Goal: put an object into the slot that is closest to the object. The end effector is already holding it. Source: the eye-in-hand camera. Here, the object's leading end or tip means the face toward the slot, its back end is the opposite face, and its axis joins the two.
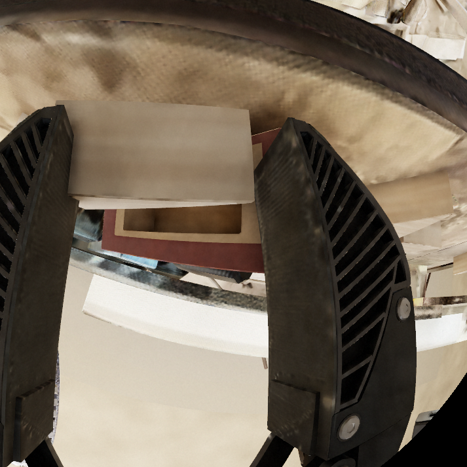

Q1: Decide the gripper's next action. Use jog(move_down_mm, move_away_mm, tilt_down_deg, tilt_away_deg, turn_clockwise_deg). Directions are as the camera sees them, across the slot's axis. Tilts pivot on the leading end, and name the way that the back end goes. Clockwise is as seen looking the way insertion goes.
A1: jog(9.4, 18.1, 0, 9, 0)
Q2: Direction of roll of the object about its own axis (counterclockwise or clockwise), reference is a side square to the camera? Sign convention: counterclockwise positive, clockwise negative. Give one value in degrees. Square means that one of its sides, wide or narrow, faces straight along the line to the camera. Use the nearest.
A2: 17
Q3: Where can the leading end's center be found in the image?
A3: (148, 171)
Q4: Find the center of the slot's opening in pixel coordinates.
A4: (170, 201)
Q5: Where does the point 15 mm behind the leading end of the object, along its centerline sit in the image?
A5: (112, 161)
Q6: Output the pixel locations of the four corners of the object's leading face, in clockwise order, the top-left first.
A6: (90, 153), (248, 109), (254, 202), (85, 209)
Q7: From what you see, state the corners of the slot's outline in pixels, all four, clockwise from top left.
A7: (127, 181), (241, 156), (241, 233), (122, 230)
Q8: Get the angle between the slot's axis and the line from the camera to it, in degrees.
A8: 49
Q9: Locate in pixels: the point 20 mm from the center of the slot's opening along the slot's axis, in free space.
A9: (132, 195)
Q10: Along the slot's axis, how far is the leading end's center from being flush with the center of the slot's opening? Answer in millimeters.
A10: 28 mm
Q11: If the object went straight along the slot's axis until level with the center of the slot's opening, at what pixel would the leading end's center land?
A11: (204, 185)
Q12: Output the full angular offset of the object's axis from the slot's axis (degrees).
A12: 9
